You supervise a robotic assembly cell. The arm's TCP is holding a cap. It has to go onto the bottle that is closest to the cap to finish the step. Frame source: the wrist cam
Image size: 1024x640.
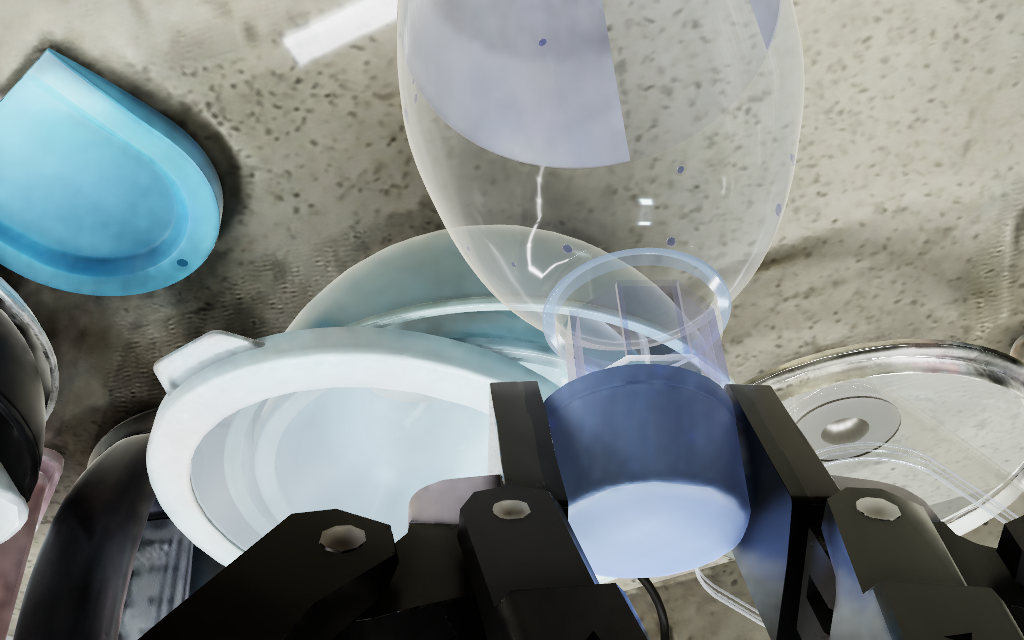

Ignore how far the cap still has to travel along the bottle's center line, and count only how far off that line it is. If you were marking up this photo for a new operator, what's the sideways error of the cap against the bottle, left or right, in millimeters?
Left, 3 mm

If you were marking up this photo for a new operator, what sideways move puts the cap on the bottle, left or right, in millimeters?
Right, 3 mm

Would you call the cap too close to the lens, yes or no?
Yes

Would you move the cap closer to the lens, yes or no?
No

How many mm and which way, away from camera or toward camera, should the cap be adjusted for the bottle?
1 mm away from the camera.
